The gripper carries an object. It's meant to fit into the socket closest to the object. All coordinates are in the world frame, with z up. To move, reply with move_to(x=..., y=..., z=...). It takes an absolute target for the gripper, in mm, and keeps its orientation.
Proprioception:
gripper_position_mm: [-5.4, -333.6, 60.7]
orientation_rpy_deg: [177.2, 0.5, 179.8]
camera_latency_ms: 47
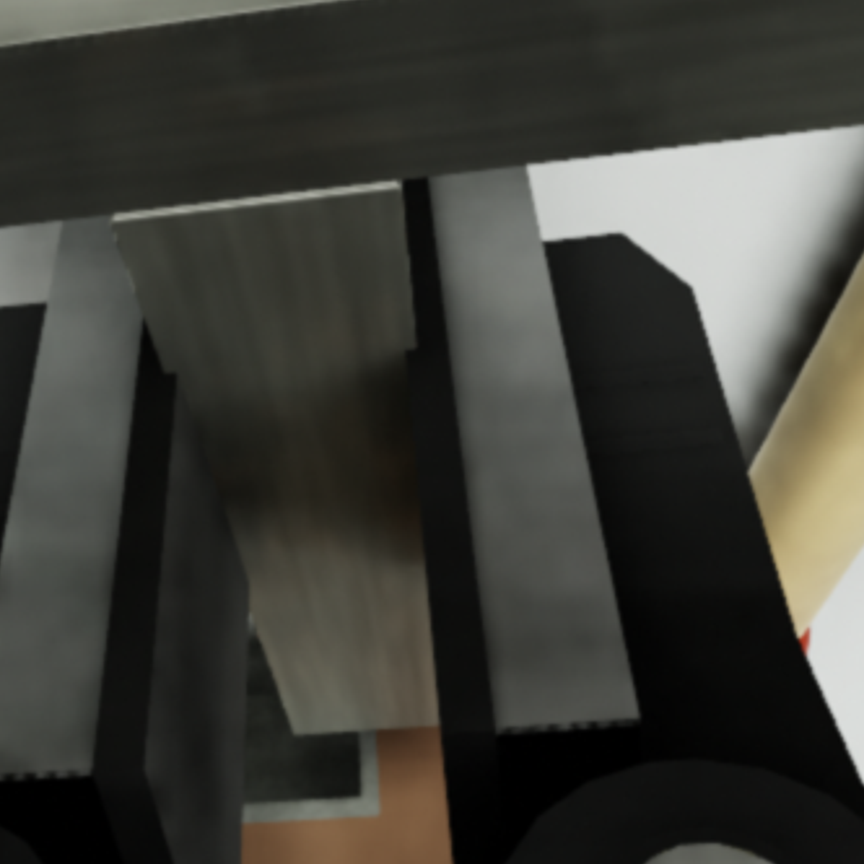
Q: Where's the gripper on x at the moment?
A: -5.4 mm
